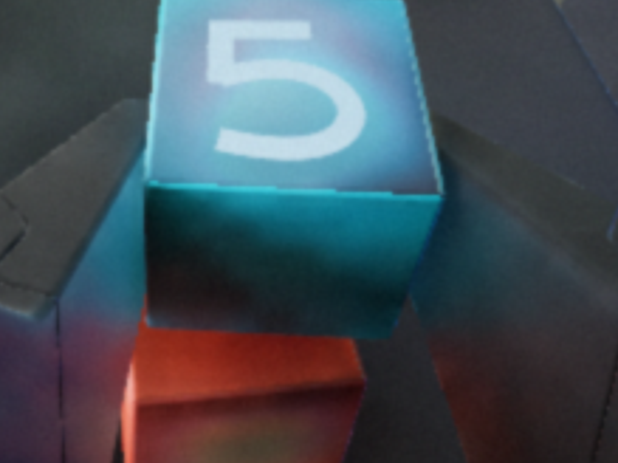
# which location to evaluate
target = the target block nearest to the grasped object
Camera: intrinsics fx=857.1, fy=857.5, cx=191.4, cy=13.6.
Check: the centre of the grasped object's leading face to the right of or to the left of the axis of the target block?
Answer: right

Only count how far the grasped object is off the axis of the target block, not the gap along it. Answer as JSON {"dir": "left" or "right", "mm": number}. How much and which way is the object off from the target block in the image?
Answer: {"dir": "right", "mm": 3.1}

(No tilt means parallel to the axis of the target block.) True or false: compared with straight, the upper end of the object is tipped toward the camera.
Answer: True

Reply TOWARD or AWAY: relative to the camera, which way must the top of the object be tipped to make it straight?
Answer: AWAY

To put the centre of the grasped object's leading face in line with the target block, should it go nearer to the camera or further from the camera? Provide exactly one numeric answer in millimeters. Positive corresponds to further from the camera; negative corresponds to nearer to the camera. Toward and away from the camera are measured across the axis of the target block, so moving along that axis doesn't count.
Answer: -3.7

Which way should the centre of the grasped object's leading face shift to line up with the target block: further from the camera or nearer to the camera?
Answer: nearer

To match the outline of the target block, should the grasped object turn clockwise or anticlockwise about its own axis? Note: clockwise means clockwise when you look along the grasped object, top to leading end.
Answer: anticlockwise

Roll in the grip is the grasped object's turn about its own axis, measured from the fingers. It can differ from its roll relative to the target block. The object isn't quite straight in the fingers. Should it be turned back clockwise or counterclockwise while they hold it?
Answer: It should be turned back counterclockwise, 2 degrees.

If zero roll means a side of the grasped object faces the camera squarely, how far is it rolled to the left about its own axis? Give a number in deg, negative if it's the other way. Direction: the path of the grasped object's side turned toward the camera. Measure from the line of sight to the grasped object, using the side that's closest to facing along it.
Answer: -9
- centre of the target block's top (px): [233, 290]
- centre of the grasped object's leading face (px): [265, 230]
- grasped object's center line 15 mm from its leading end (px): [275, 161]
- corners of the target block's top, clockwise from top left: [116, 212], [313, 201], [371, 383], [130, 404]
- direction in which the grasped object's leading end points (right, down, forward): [-0.03, 0.73, 0.68]

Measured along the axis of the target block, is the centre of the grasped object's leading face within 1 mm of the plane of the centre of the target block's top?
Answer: no
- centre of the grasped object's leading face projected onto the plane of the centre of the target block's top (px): [258, 273]
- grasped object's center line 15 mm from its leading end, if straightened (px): [278, 149]
